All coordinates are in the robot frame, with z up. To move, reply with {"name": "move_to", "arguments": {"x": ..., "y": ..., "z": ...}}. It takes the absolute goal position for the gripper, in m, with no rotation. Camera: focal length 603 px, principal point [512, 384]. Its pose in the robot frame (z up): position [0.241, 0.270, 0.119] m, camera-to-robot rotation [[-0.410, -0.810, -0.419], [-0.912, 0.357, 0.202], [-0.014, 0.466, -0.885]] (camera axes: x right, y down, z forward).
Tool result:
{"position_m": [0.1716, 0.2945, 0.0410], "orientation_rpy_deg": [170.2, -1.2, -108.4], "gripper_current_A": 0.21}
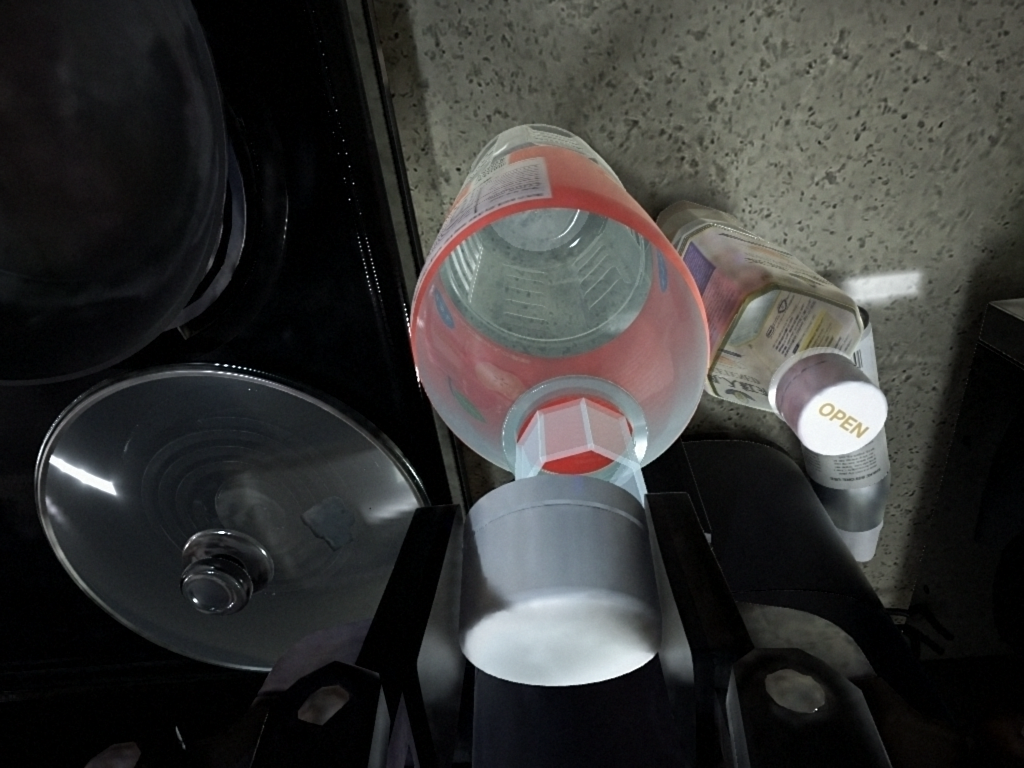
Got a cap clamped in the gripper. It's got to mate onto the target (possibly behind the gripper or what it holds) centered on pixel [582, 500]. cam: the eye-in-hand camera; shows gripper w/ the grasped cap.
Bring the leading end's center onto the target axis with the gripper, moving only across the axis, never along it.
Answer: {"name": "move_to", "arguments": {"x": 0.1661, "y": 0.2904, "z": 0.0410}}
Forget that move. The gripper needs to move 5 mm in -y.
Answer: {"name": "move_to", "arguments": {"x": 0.1716, "y": 0.2895, "z": 0.0410}}
